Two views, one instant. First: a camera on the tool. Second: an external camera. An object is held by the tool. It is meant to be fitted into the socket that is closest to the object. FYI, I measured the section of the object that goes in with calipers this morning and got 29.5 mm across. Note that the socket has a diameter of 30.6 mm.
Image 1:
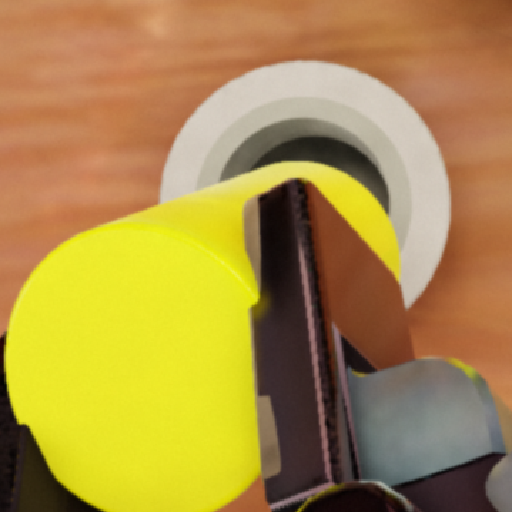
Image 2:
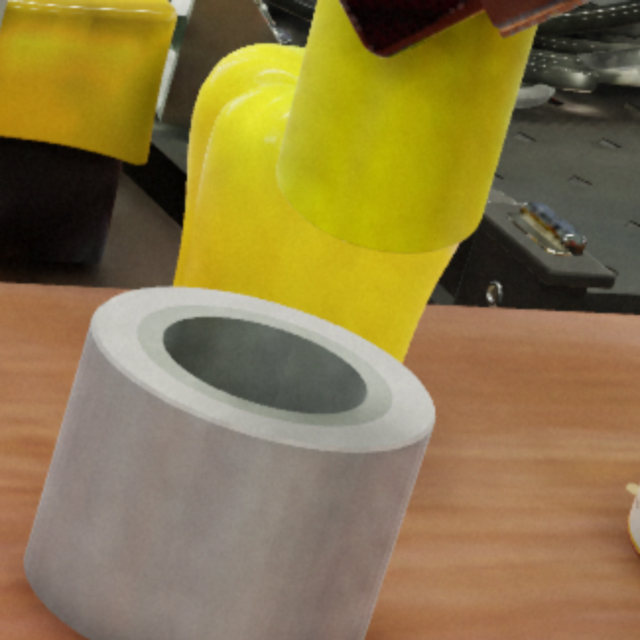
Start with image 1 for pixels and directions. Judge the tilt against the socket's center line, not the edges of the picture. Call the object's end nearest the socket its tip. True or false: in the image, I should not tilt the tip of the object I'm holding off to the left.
False
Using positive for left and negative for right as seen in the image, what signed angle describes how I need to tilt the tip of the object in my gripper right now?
10°
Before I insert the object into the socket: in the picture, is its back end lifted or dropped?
Dropped
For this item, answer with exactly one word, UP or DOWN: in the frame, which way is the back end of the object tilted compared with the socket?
DOWN
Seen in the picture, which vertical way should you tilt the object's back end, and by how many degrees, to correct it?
Up, 12°
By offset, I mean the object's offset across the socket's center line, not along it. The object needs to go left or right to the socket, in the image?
Left
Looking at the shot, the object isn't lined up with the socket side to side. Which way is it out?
Right
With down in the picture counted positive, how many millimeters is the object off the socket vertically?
10.5 mm
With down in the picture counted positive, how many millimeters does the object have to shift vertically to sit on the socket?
-10.5 mm
